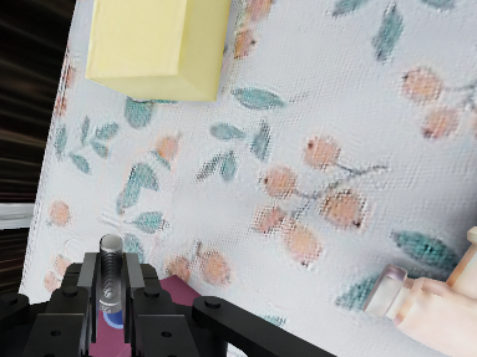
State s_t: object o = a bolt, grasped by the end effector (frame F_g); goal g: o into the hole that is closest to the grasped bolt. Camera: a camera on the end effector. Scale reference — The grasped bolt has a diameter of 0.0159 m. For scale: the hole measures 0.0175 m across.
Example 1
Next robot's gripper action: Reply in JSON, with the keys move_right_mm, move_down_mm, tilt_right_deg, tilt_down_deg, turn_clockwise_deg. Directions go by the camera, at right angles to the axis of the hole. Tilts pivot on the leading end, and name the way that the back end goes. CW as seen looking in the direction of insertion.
{"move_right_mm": -0.6, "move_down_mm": 0.0, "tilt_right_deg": -23, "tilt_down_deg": 10, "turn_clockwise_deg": 0}

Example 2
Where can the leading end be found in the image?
(110, 299)

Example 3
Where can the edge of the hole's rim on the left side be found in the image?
(106, 310)

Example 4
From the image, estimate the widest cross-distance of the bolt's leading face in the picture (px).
31

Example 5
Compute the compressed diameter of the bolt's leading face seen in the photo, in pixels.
28

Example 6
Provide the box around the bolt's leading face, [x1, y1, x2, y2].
[95, 286, 126, 314]

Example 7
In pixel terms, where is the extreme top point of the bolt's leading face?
(110, 286)

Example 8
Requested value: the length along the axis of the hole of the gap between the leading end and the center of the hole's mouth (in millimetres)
15.9

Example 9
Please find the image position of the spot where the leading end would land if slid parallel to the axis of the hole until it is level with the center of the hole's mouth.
(122, 308)

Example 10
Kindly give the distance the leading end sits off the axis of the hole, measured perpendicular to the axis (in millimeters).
0.6
